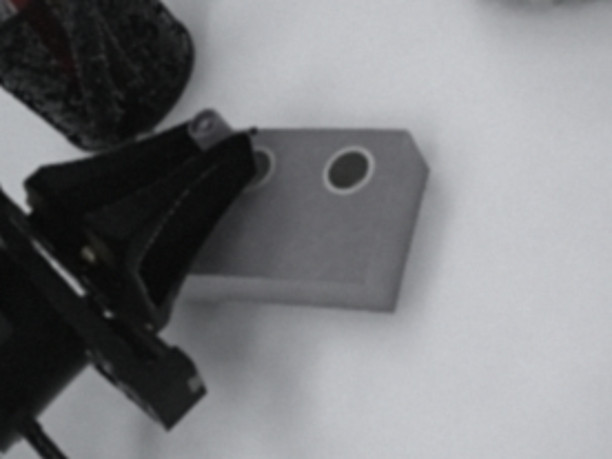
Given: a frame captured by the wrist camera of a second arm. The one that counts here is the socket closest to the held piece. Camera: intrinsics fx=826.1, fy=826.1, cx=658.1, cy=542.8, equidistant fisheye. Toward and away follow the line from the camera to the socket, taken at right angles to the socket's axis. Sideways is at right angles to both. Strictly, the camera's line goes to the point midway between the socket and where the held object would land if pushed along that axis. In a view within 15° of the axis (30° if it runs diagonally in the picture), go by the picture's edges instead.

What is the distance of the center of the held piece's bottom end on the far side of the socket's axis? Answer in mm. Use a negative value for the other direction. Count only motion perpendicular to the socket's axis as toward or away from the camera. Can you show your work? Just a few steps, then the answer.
Lower end at (243, 168), socket at (251, 169)
Gap along the axis ≈ 5.0 mm
Pushed straight in, it lands at (248, 173)
Its miss has a component of 1.2 px nearer to the camera
Scale that way ≈ 1.82 px/mm
Offset = 1.2 / 1.82 = 0.7 mm
=> -0.7

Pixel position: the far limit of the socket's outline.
(241, 158)

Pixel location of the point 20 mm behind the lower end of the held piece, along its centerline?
(221, 144)

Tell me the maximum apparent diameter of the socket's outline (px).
43

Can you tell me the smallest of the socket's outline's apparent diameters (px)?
30

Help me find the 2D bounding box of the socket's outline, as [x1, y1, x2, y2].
[233, 150, 270, 187]

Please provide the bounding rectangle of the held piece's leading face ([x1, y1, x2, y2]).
[226, 151, 260, 185]

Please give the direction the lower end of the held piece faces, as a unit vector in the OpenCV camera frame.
[-0.03, 0.06, 1.00]

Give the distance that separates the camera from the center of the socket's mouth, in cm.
34.8 cm
